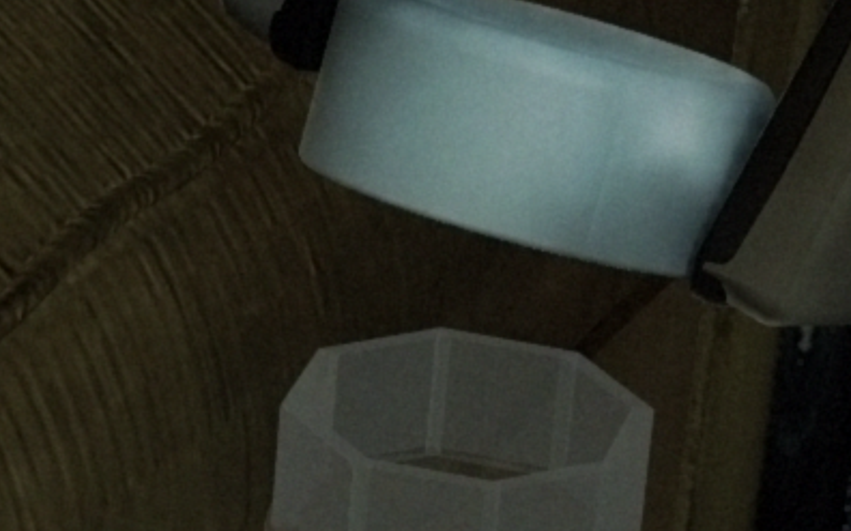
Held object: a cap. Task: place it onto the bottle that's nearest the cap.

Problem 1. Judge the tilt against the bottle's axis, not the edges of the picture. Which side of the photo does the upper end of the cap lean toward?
The right.

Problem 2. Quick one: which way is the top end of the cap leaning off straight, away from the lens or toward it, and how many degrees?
Away from the lens, 17°

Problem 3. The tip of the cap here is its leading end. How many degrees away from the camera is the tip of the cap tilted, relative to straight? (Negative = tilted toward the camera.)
-17°

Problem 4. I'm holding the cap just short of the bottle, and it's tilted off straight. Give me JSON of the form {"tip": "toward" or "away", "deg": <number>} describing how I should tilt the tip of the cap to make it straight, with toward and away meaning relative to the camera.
{"tip": "away", "deg": 17}

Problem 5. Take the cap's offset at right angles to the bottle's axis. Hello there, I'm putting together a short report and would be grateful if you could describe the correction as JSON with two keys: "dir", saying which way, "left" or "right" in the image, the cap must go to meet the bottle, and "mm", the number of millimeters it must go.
{"dir": "left", "mm": 2}

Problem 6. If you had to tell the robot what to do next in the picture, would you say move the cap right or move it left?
I'd say move it left.

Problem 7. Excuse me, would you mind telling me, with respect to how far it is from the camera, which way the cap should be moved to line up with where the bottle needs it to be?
Nearer the camera

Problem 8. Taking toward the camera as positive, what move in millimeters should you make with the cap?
12 mm

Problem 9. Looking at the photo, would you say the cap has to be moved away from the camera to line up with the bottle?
No
